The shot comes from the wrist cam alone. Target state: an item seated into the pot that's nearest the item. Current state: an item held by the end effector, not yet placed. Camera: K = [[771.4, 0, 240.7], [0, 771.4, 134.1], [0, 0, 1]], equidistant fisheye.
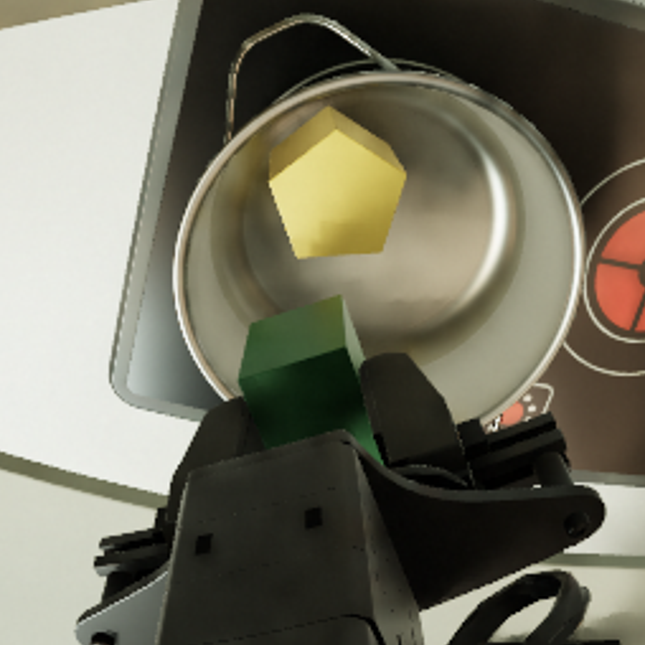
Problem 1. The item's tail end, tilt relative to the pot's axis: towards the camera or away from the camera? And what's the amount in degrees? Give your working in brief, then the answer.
Leading end at [318, 370]
30 mm back along its center line: [318, 421]
If it were straight, that would be at [323, 430]
The difference has a component of 8.9 px towards the camera
At about 3.41 px/mm, that's 8.9 / 3.41 = 2.6 mm
Its tail end leans asin(2.6 / 30) = 5° that way, so its leading end points away from the camera
Final answer: 5° towards
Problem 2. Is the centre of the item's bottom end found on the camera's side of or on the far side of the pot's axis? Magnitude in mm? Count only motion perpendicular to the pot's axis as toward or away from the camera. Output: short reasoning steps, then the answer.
Leading end at [318, 370], pot at [386, 284]
Gap along the axis ≈ 13.3 mm
Pushed straight in, it lands at [316, 348]
Its miss has a component of 49.7 px away from the camera
Scale that way ≈ 3.12 px/mm
Offset = 49.7 / 3.12 = 15.9 mm
Final answer: 15.9 mm to the far side
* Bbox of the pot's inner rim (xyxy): [183, 82, 575, 450]
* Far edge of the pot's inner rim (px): [411, 446]
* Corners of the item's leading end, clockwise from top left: [249, 323], [341, 293], [384, 413], [297, 440]
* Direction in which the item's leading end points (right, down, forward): [0.09, -0.13, 0.99]
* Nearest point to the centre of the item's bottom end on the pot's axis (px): [392, 303]
